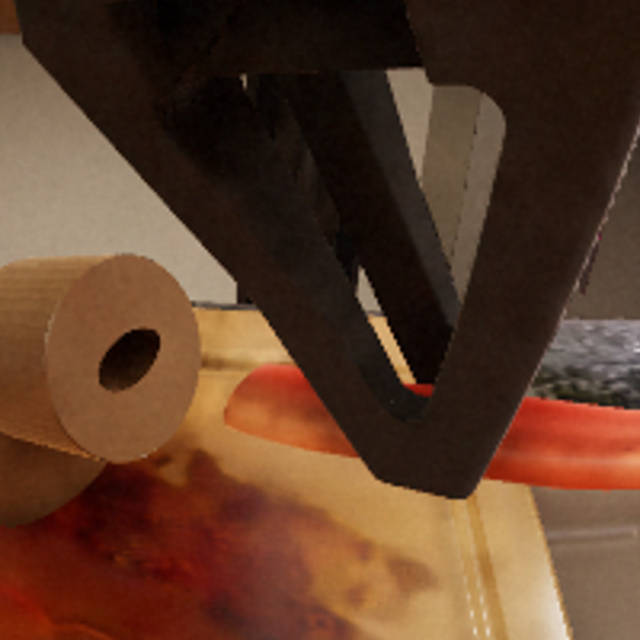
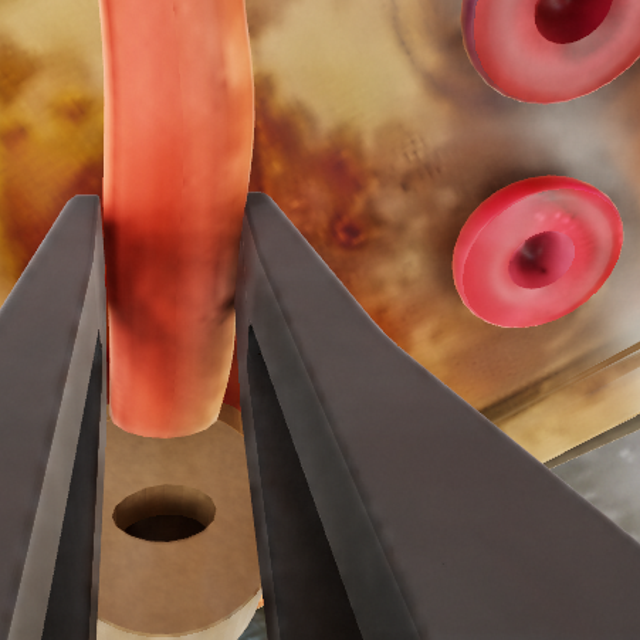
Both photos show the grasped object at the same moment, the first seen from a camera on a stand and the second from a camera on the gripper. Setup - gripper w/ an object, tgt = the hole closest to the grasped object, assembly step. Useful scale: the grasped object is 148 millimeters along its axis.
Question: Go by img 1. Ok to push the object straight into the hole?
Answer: No. Swing the object's rear end 3.7 degrees up in the image and 2.3 degrees closer to the camera, pivoting on its leading end. Shift the object 4.4 mm up in the image and 2.6 mm closer to the camera. Then slide it straight in.
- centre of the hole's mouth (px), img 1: (130, 359)
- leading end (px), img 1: (243, 395)
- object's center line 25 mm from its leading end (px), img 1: (376, 418)
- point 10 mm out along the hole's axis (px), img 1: (168, 362)
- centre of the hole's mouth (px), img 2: (164, 512)
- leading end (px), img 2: (168, 417)
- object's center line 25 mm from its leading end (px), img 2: (172, 317)
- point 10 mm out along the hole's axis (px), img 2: (165, 490)
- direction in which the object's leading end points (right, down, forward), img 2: [-0.05, 0.60, 0.79]
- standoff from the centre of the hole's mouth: 25.9 mm
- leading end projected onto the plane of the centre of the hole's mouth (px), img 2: (165, 483)
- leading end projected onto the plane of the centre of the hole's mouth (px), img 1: (138, 383)
